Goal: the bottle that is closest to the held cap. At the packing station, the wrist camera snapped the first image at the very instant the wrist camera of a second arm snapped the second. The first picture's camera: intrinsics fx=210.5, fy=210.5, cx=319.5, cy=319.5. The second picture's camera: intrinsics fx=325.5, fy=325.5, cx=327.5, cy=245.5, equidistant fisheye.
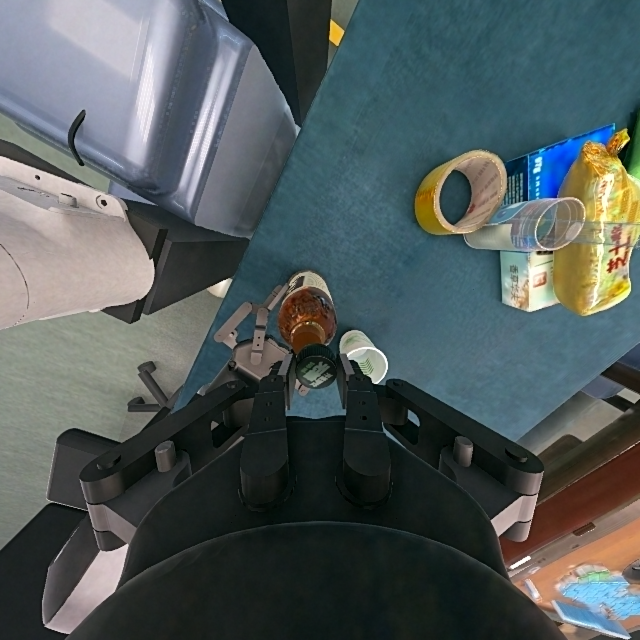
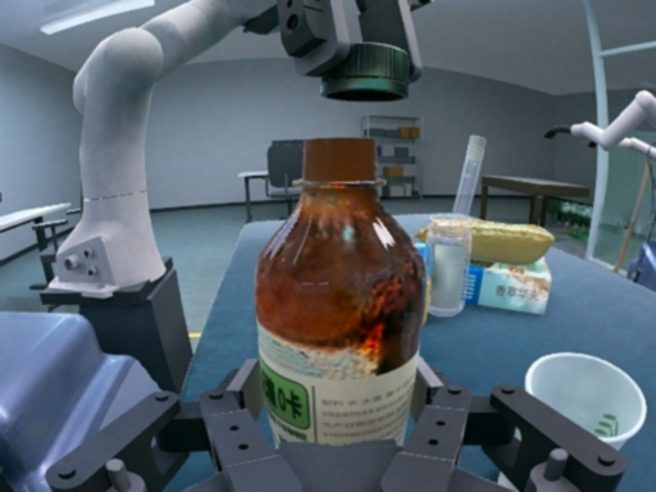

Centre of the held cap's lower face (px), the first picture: (316, 360)
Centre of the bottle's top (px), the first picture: (306, 345)
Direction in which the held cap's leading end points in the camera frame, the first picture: [-0.02, -0.40, 0.92]
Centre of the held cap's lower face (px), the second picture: (364, 96)
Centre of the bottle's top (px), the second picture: (340, 139)
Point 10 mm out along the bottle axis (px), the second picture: (339, 111)
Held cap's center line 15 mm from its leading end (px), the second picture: (364, 56)
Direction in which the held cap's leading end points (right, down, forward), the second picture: [0.00, 0.95, 0.30]
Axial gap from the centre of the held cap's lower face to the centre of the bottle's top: 15.8 mm
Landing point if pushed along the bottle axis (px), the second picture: (365, 139)
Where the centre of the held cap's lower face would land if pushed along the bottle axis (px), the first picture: (315, 350)
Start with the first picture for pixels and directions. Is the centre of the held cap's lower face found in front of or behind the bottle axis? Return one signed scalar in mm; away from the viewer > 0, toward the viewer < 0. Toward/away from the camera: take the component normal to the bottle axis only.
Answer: 4.5
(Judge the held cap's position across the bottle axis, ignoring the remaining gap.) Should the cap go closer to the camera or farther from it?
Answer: Closer
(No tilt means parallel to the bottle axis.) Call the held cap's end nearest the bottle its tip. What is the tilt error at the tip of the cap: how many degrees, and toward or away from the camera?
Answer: 2° toward the camera
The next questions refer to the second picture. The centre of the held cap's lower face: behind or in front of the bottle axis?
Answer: Behind
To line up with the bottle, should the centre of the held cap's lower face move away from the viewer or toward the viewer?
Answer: Toward
